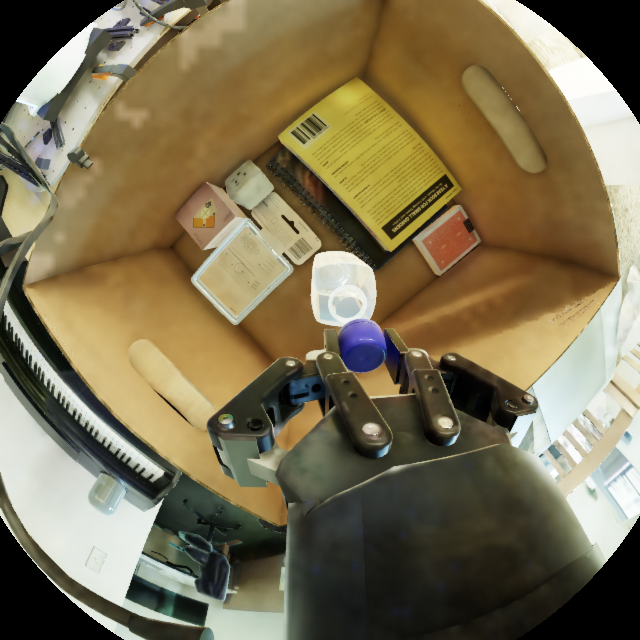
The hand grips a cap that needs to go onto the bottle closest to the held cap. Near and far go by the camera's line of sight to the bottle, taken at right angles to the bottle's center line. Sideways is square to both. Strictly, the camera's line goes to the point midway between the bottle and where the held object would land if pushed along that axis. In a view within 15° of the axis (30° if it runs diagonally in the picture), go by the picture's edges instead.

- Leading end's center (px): [359, 335]
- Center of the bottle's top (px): [350, 311]
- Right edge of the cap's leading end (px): [380, 329]
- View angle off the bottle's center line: 20°
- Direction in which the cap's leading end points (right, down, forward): [-0.01, -0.58, 0.82]
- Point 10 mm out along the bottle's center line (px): [352, 315]
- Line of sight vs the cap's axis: 40°
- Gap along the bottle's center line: 31.5 mm
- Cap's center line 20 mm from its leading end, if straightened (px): [364, 349]
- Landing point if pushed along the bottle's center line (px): [353, 319]
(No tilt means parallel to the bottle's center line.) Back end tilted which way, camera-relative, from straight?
Away from the camera.
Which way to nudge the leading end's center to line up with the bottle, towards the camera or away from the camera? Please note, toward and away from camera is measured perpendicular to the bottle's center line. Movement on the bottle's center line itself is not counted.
Towards
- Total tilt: 15°
